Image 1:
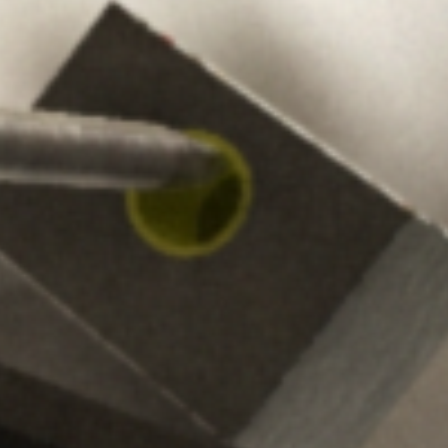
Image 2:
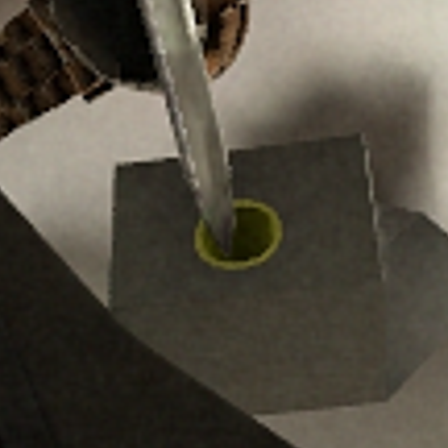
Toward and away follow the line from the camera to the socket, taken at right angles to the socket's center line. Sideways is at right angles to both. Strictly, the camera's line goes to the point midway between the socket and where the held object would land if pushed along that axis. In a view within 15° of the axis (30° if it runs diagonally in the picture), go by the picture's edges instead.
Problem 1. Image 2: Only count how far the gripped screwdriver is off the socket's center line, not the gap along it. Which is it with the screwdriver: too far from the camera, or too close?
Too close to the camera, 3.8 mm.
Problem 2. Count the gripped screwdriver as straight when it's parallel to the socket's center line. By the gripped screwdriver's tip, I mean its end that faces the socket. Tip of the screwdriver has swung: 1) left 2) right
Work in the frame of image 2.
2
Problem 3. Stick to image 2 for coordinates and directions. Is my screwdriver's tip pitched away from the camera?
No.
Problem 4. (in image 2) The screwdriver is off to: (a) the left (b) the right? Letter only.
a
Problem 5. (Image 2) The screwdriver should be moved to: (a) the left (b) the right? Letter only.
b
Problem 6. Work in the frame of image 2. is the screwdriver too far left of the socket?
yes
